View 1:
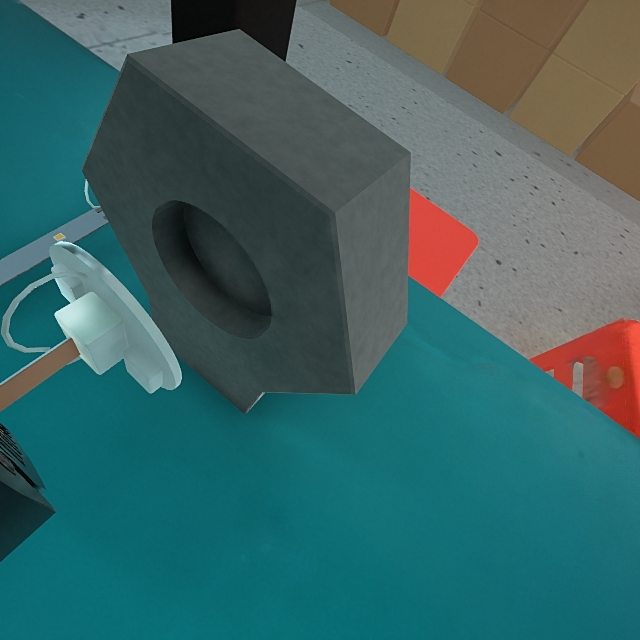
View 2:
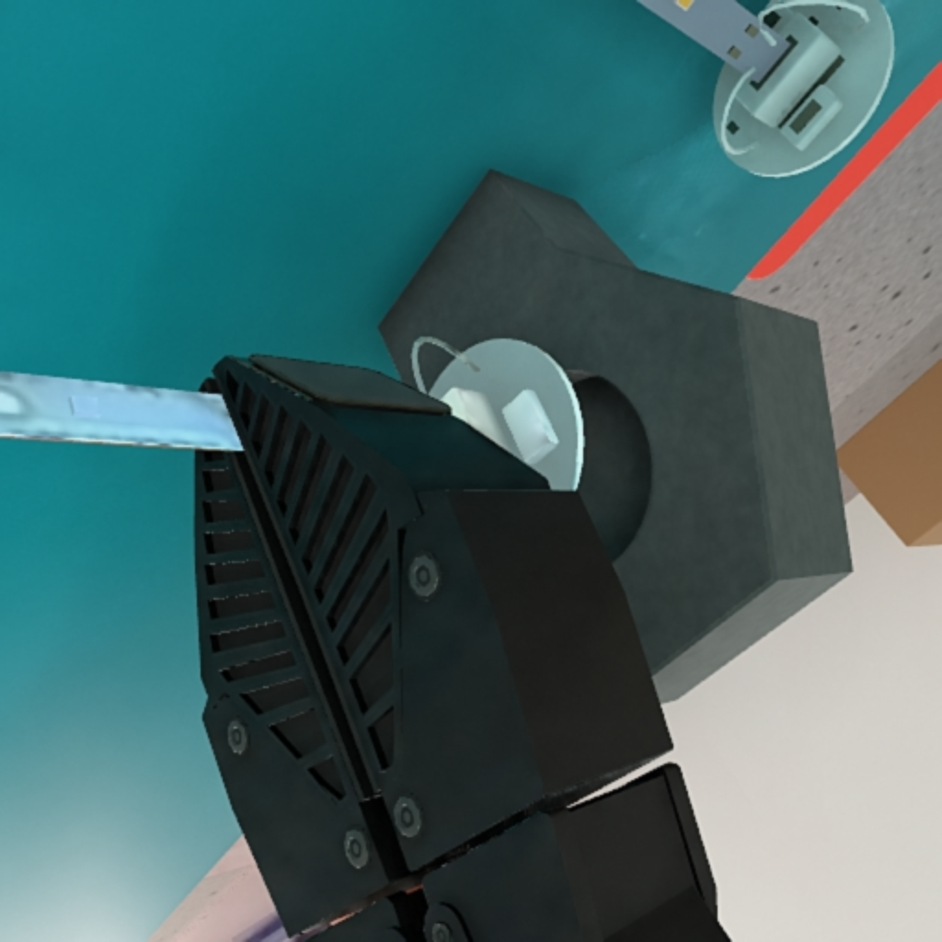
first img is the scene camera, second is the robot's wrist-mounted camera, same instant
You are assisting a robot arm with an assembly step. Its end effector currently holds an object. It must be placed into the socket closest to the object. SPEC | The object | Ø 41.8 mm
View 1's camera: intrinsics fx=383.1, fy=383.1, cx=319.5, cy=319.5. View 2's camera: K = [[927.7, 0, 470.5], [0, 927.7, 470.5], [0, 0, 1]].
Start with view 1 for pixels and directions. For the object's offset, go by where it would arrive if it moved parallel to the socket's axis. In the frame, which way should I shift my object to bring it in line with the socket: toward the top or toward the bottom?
bottom
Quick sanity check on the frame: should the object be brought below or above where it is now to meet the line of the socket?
Below
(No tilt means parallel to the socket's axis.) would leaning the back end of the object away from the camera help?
no
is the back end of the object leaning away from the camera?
yes
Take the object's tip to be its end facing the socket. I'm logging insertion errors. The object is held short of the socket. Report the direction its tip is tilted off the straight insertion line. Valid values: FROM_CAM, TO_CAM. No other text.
TO_CAM
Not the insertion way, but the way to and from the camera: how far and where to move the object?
2.8 mm closer to the camera
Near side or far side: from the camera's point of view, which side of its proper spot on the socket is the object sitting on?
Far side
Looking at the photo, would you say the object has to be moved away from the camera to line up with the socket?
No
